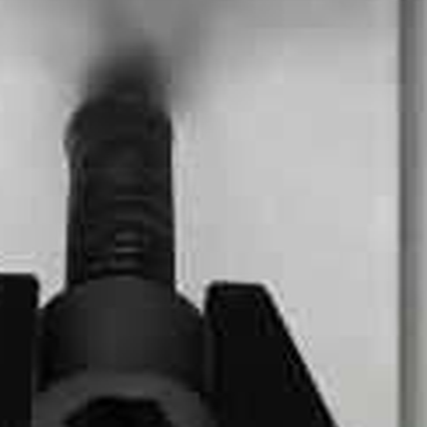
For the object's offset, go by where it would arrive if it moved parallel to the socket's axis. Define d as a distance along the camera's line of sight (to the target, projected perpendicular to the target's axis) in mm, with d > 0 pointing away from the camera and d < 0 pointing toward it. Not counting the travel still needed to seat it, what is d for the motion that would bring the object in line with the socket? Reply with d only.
2
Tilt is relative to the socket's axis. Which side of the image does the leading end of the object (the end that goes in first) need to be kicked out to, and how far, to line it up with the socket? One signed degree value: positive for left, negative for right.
4°
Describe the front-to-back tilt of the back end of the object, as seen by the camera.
Leaning away from the camera
